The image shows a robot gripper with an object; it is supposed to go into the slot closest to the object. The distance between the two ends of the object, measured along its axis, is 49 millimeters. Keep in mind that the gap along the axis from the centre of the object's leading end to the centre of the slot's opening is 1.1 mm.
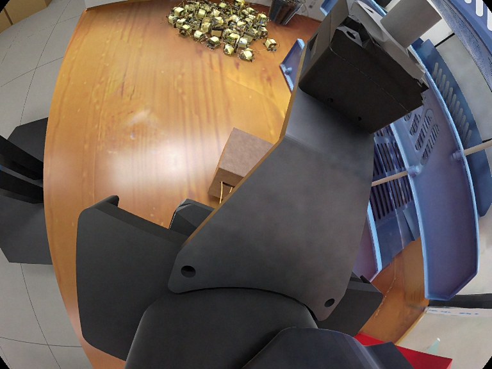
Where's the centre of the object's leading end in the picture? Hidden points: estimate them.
(233, 187)
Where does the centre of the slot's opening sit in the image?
(233, 186)
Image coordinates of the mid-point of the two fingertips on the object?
(221, 228)
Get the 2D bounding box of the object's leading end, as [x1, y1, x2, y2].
[221, 181, 243, 193]
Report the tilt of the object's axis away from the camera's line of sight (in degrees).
55°
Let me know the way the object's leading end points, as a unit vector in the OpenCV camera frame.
[0.17, -0.78, 0.60]
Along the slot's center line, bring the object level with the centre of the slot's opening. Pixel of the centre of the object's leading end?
(233, 186)
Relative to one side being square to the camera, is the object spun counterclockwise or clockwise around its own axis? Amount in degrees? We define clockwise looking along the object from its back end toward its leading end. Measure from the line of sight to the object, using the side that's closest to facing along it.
Clockwise, 23°
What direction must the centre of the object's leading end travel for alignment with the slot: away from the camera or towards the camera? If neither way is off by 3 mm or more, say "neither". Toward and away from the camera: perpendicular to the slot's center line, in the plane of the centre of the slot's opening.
neither
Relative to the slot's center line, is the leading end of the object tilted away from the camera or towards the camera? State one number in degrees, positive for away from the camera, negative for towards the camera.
+6
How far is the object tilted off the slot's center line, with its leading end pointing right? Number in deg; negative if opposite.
-1
